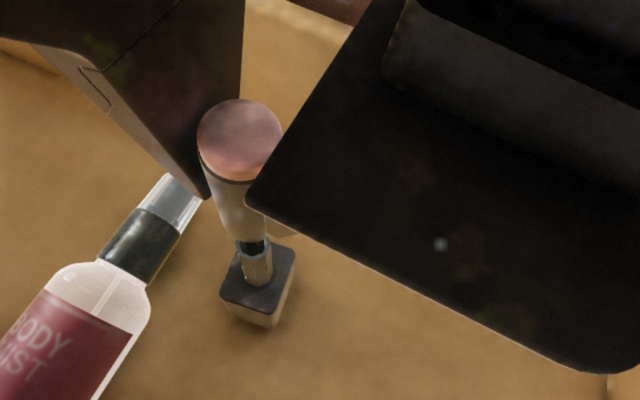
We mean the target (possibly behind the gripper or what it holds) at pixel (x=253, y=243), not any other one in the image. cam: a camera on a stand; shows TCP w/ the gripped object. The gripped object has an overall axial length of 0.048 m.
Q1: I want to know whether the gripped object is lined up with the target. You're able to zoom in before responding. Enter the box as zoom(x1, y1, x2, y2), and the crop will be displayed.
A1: zoom(130, 110, 350, 330)
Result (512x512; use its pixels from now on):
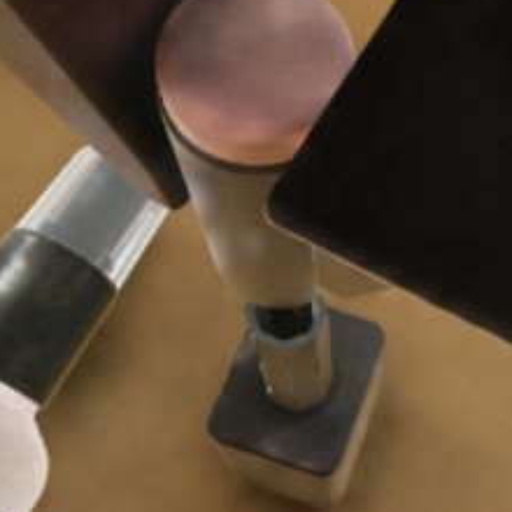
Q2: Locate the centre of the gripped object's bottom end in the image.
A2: (282, 240)
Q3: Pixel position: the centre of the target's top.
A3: (286, 310)
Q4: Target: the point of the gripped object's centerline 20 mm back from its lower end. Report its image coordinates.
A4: (274, 182)
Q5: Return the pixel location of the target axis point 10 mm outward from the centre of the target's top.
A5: (282, 287)
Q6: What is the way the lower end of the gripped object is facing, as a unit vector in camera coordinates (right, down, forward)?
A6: [-0.12, 0.34, 0.93]
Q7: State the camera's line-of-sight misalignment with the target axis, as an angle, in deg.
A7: 20°
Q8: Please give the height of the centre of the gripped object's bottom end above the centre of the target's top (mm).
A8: 31.6 mm
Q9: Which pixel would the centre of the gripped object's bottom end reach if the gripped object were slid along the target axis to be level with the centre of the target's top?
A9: (295, 323)
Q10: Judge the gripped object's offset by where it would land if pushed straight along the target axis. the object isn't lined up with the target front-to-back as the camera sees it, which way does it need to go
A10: back, away from the camera
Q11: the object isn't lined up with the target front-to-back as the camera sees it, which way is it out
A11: forward, toward the camera
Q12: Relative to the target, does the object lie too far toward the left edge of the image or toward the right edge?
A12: It lies too far toward the right edge.
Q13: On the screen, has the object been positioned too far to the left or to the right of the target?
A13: It has been positioned too far to the right.
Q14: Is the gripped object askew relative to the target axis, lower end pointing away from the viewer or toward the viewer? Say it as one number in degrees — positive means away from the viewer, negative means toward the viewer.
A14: +6
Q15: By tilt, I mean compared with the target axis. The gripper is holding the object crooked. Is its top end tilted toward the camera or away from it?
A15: toward
